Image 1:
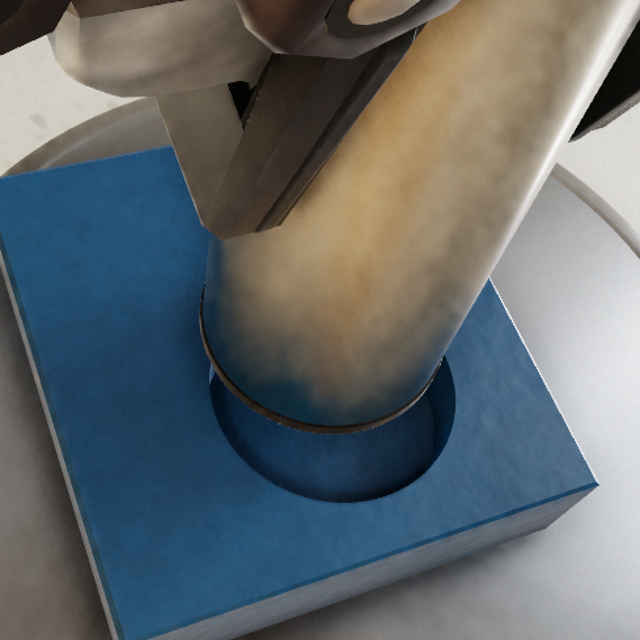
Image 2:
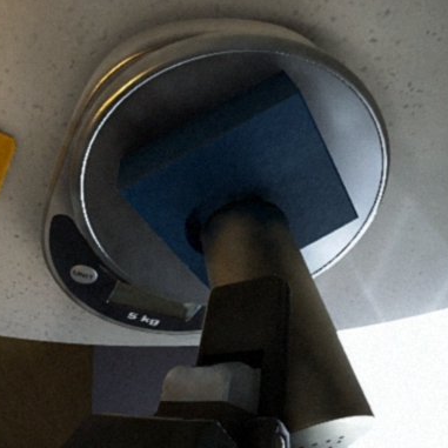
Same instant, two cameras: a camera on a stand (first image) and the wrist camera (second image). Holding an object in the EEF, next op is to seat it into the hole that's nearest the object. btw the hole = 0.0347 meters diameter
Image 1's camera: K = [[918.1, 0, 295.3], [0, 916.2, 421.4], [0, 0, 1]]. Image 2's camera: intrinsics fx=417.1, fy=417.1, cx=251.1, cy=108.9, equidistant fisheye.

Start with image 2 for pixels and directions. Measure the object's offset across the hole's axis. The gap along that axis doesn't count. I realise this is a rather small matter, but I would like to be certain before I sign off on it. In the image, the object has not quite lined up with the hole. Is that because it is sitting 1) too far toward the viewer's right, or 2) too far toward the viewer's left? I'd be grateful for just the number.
1
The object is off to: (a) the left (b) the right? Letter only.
b
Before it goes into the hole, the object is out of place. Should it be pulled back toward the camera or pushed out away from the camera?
Pushed out
